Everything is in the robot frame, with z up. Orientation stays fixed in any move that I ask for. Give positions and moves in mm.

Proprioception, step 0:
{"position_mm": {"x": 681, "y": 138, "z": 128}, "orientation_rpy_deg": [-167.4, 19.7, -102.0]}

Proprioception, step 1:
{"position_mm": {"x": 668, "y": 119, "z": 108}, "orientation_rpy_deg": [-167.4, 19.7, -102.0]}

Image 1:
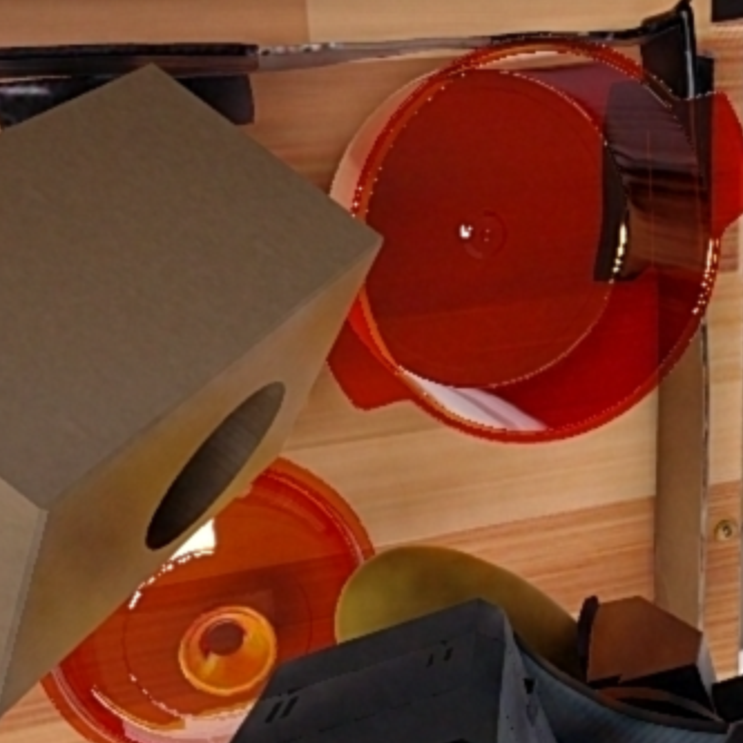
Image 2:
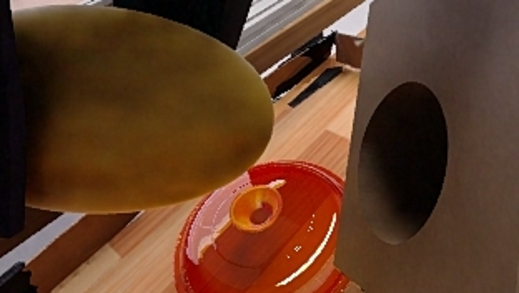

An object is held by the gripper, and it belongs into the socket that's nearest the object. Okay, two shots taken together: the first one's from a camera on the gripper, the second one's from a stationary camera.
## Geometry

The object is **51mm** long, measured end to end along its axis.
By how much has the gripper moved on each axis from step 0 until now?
{"x": -13, "y": -19, "z": -20}

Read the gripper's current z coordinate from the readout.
108
